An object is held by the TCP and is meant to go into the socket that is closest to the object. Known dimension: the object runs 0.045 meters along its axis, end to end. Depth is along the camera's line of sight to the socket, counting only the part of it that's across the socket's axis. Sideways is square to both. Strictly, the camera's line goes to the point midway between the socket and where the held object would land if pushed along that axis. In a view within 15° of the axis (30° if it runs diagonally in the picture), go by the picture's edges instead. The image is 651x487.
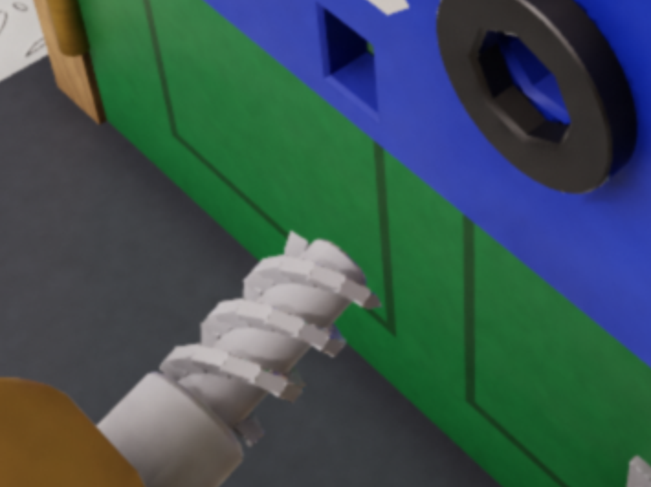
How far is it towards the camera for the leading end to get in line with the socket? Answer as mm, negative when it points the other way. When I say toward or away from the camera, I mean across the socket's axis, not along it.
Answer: -0.2

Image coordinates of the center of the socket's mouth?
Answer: [519, 90]

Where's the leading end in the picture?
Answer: [342, 261]

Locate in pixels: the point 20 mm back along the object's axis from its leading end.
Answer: [172, 440]

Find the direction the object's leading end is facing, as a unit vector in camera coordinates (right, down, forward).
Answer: [0.59, -0.64, 0.50]

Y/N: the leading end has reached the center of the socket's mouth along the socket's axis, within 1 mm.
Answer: No

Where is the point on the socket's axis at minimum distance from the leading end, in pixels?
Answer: [319, 231]

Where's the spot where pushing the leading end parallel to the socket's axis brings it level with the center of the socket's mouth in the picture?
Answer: [539, 117]
